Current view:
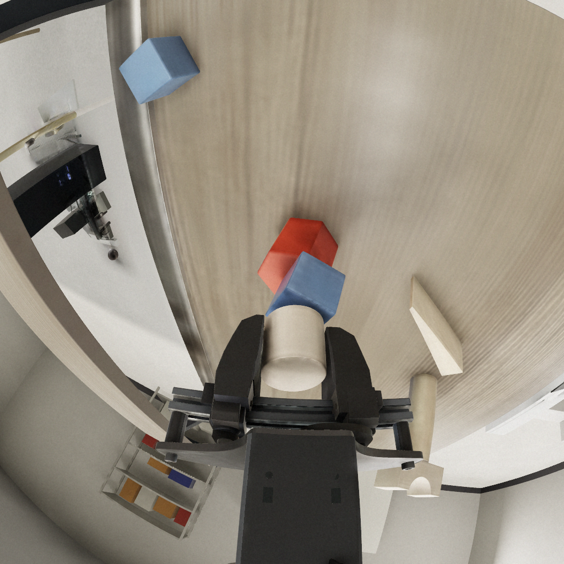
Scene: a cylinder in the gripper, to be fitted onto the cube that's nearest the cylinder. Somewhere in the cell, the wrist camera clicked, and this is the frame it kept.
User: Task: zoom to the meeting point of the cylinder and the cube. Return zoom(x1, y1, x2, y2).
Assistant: zoom(240, 270, 370, 400)
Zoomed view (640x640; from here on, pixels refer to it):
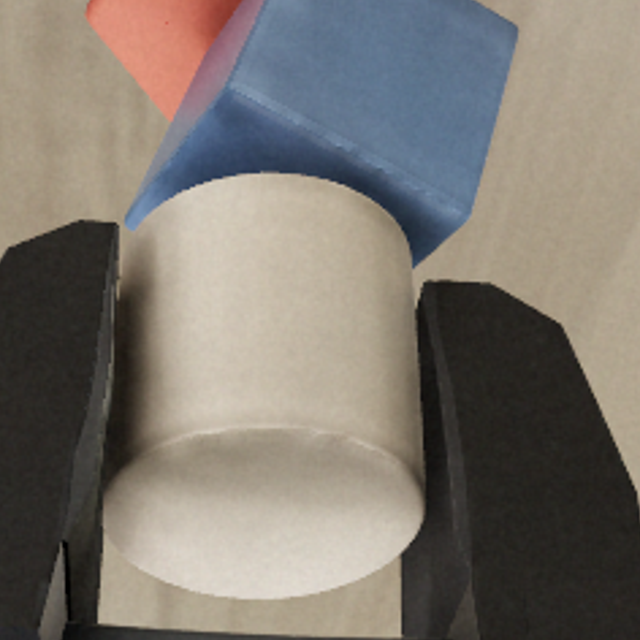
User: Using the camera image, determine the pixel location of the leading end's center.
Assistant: (267, 274)
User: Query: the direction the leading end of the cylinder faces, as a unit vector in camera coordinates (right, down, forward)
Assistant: [0.03, -0.65, 0.76]
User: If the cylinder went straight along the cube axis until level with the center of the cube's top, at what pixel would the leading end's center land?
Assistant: (286, 225)
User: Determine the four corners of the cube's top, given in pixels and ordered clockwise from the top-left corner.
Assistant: (225, 79), (473, 222), (332, 346), (117, 227)
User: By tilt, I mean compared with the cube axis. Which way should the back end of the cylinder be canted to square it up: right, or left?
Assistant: It should be canted left.
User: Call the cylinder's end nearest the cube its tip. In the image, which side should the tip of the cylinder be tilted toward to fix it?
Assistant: Right
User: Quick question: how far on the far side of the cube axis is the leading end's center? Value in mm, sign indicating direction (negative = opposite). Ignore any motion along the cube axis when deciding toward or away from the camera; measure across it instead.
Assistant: -0.3
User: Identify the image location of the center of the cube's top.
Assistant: (284, 226)
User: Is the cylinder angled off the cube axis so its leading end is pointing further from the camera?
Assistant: Yes
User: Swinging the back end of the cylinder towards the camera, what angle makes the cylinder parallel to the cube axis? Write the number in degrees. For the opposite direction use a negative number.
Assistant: -8
